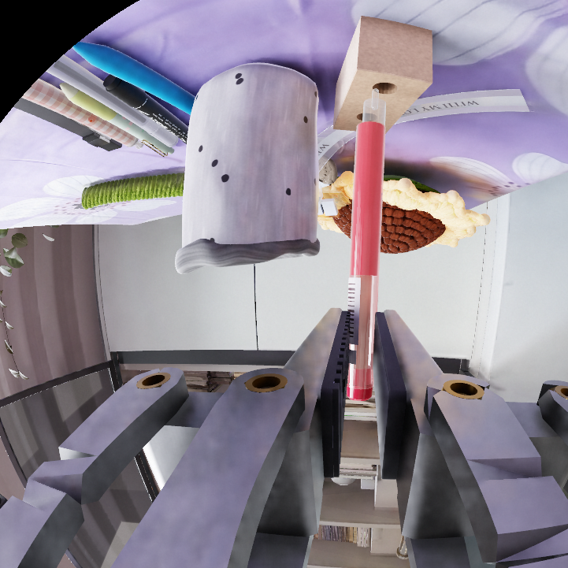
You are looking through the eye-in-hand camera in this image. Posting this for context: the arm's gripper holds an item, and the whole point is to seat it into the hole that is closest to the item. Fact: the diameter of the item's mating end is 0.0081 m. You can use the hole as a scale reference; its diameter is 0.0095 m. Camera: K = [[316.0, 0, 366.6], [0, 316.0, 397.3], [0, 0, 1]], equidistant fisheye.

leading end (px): (375, 88)
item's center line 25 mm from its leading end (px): (373, 140)
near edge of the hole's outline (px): (385, 82)
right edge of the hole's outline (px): (398, 89)
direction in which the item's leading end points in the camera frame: [0.04, -0.94, -0.34]
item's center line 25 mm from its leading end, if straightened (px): (373, 142)
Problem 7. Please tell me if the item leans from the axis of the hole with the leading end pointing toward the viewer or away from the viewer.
away
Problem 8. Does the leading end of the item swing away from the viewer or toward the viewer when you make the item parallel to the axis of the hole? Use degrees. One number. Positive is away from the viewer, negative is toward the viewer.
-4
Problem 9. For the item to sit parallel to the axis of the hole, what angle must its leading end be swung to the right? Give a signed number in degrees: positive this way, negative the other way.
0
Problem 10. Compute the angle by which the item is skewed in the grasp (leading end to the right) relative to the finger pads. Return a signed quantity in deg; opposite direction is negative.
0
